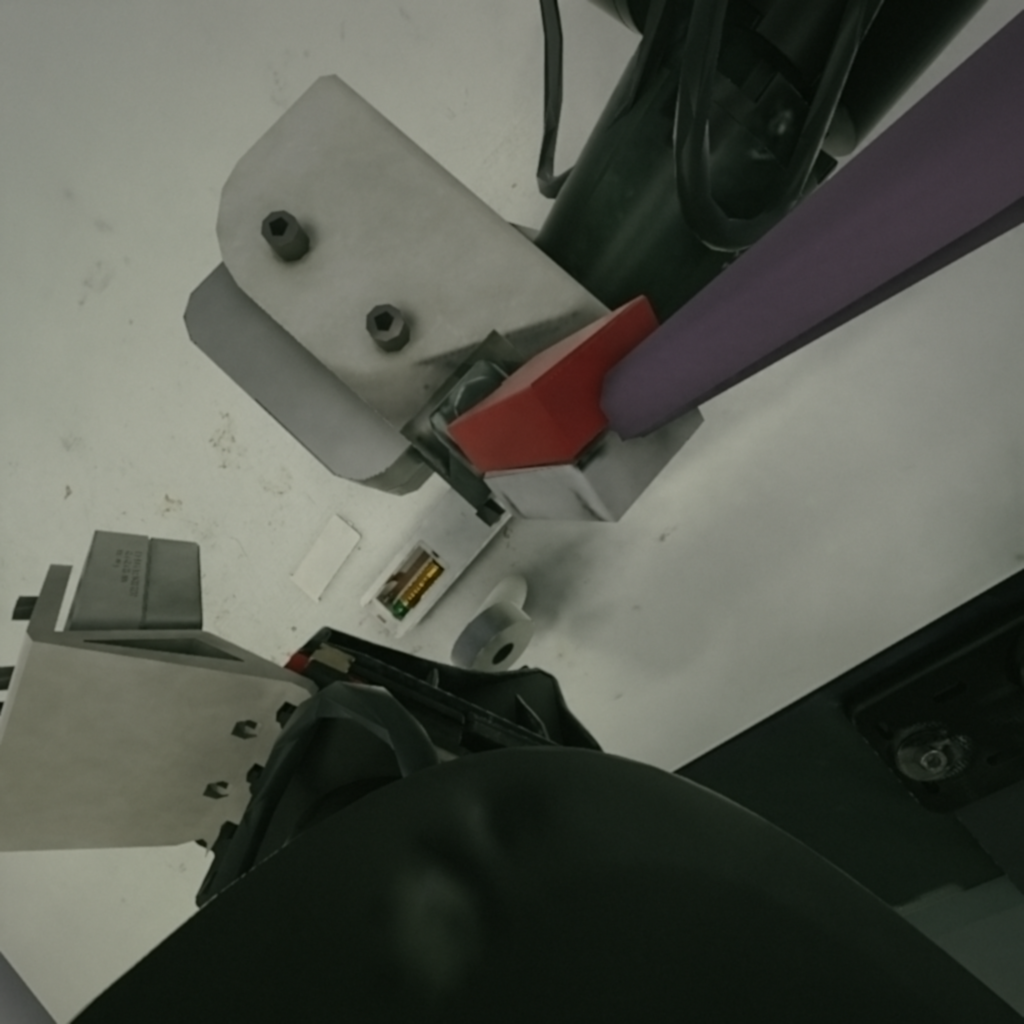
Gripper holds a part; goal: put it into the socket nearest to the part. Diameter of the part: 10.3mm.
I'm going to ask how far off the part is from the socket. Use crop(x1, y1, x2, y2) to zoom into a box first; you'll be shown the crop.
crop(450, 620, 550, 720)
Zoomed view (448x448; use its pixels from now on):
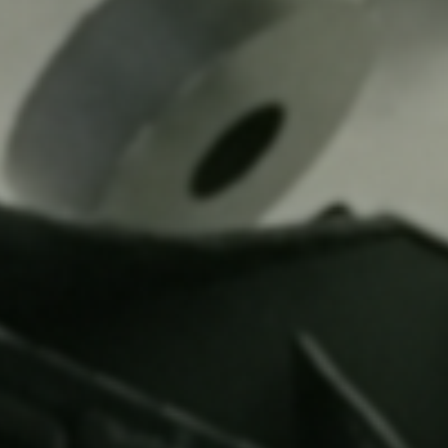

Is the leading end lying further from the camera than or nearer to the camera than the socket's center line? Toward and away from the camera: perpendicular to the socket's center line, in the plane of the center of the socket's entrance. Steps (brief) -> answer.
Leading end at [306, 224], socket at [237, 151]
Gap along the axis ≈ 8.4 mm
Pushed straight in, it lands at [259, 171]
Its miss has a component of 28.9 px further from the camera
Scale that way ≈ 3.21 px/mm
Offset = 28.9 / 3.21 = 9.0 mm
=> Further

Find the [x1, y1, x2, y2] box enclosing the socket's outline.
[189, 102, 285, 200]

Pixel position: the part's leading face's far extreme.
[315, 234]

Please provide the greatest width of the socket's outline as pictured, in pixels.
128

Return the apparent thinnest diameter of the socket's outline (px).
47

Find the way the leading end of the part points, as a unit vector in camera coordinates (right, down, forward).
[-0.66, -0.52, 0.54]

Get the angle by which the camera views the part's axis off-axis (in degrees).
72
